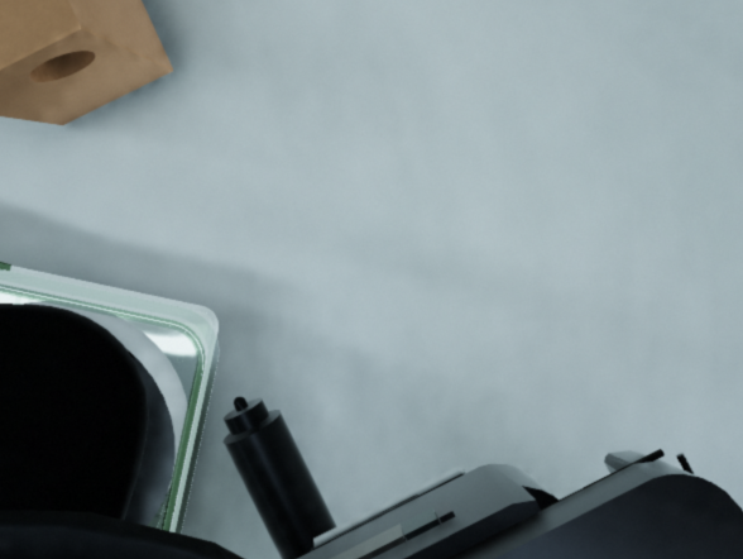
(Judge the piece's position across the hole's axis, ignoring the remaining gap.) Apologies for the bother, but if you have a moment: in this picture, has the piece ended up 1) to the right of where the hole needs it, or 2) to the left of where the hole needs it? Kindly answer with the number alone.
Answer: 1
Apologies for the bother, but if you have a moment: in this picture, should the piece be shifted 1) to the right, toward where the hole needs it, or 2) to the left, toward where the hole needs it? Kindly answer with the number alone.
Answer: 2
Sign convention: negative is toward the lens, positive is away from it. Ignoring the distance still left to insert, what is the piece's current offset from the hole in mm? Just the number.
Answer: -5.3
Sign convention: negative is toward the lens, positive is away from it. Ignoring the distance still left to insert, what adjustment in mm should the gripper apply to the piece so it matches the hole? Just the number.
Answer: 5.3
